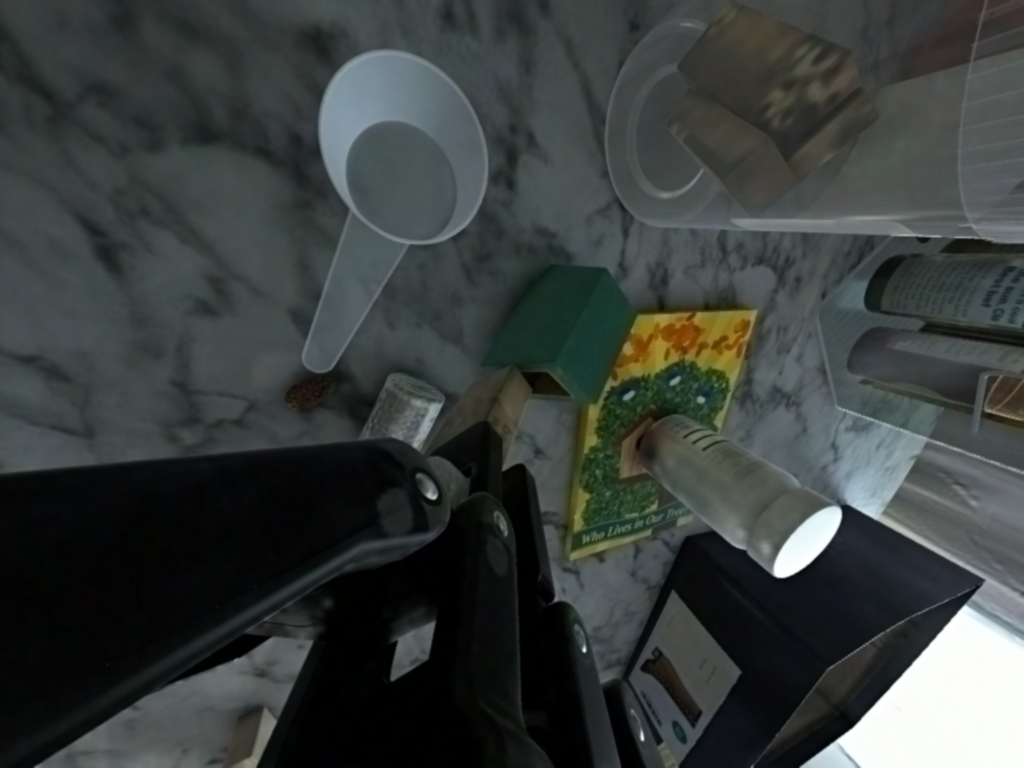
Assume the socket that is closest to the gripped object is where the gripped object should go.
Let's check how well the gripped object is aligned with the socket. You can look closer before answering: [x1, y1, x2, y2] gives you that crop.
[420, 300, 590, 470]
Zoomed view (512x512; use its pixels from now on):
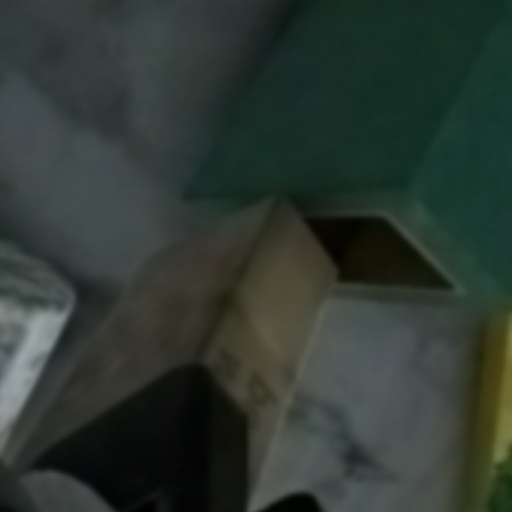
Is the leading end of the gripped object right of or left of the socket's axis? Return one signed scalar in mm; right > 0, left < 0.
-13.0
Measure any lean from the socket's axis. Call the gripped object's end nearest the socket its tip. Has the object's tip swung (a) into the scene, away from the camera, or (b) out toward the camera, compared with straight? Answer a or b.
a
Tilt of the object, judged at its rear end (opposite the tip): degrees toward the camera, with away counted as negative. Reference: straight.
32°
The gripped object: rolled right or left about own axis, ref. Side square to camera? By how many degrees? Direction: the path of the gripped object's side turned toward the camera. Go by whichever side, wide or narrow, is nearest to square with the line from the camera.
32° right
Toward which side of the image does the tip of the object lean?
Left
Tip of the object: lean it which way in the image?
Right
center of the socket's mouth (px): [352, 252]
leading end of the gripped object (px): [241, 261]
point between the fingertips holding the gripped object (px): [187, 492]
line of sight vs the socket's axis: 68°
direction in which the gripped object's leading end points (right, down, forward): [0.27, -0.57, 0.78]
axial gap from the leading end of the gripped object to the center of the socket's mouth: 8.6 mm
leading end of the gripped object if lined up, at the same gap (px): [324, 303]
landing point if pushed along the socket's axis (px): [270, 212]
